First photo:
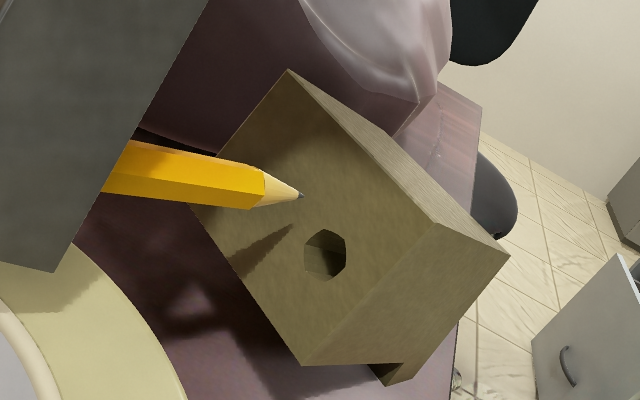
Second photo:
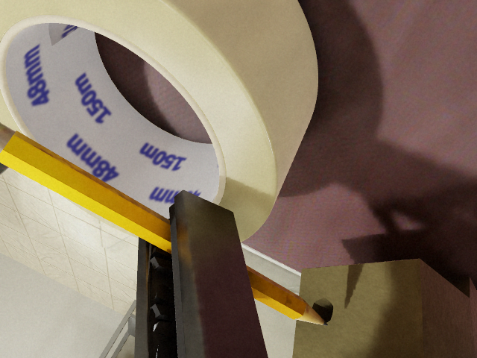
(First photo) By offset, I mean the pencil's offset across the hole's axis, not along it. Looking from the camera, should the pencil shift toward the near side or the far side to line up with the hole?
Near side
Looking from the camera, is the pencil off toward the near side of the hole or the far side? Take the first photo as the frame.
Far side
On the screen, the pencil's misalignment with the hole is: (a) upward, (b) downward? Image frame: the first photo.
(a) upward
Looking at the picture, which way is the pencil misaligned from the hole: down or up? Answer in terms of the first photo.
Up
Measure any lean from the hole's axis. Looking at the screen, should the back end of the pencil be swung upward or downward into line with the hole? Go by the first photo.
upward
